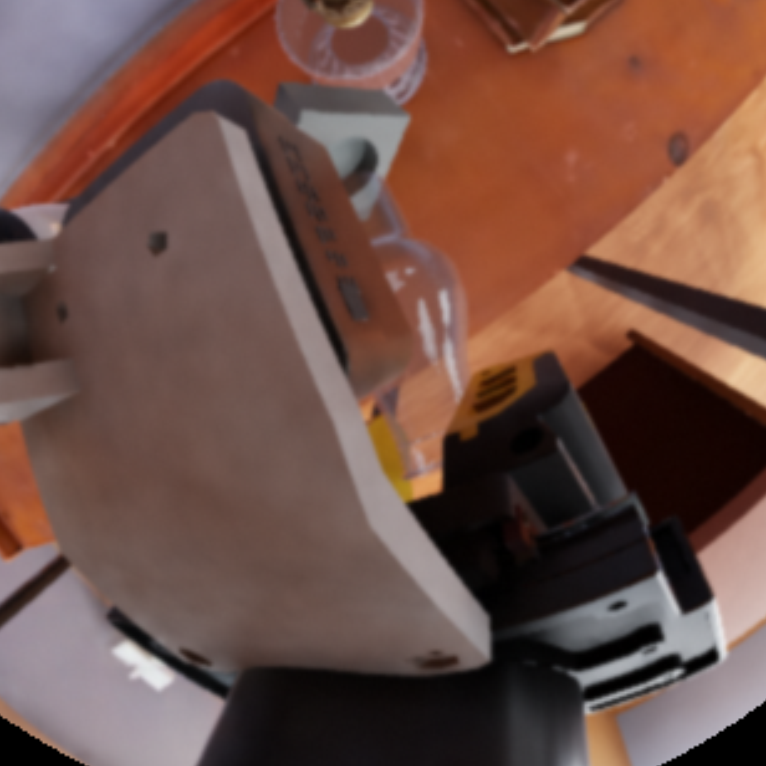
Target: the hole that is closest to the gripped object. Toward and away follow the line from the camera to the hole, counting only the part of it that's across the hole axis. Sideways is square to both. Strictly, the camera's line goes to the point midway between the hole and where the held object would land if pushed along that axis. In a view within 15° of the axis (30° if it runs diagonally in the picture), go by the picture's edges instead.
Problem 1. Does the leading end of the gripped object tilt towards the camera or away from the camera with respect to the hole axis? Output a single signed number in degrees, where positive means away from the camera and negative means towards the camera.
-4
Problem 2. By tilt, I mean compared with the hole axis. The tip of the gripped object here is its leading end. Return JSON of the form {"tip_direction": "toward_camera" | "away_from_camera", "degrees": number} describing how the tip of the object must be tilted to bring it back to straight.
{"tip_direction": "away_from_camera", "degrees": 4}
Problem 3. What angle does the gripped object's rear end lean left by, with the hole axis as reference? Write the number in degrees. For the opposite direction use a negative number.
15
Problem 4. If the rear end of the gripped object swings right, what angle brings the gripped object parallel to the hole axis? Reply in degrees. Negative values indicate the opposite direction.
15
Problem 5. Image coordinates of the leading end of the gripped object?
[353, 193]
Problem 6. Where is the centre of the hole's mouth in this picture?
[343, 171]
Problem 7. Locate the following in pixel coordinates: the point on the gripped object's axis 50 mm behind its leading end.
[394, 308]
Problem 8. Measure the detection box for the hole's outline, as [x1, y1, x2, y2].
[306, 137, 377, 202]
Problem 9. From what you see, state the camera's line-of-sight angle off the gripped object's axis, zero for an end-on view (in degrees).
56°
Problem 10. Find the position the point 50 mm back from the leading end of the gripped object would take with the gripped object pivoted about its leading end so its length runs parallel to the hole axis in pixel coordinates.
[424, 285]
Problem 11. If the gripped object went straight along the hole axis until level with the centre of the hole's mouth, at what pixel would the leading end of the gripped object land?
[338, 174]
